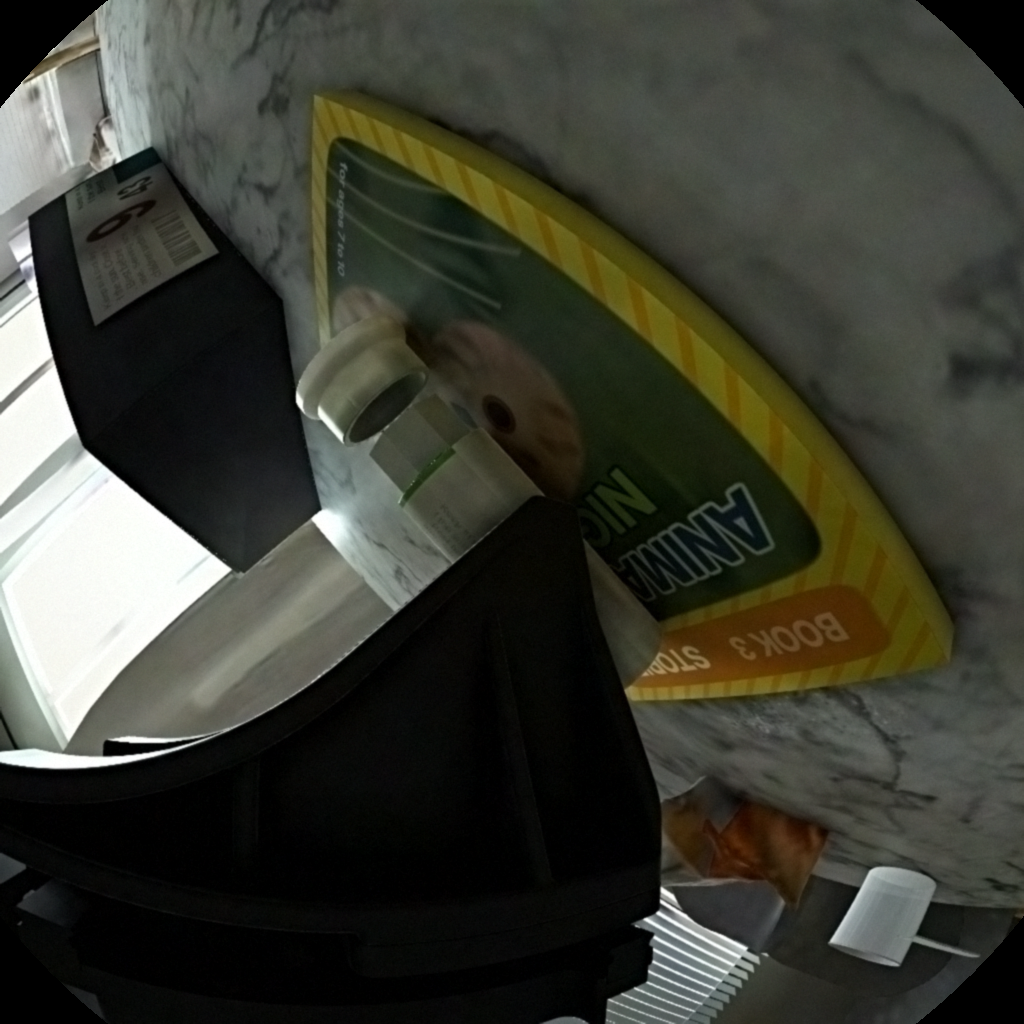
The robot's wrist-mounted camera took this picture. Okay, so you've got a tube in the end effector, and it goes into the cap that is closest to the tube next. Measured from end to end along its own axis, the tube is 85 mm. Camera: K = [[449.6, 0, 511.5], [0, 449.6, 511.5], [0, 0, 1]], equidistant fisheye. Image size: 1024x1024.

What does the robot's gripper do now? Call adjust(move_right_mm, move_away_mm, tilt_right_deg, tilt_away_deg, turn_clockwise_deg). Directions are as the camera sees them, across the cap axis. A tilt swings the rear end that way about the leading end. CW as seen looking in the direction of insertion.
adjust(0.0, -1.7, 0, 1, 0)
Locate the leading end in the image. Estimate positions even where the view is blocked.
(404, 426)
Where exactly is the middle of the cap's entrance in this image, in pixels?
(387, 408)
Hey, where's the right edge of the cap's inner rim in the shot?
(425, 374)
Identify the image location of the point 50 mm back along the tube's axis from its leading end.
(537, 571)
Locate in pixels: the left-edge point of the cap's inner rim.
(351, 442)
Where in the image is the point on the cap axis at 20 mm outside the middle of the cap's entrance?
(439, 464)
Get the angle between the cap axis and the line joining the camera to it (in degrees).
73 deg
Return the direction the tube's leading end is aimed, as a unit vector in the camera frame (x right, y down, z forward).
[-0.67, -0.74, -0.05]
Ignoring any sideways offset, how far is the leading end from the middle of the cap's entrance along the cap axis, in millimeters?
6.4 mm
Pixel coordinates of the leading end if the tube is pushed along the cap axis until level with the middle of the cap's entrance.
(389, 409)
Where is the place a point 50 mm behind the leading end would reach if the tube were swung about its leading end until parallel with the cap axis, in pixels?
(537, 570)
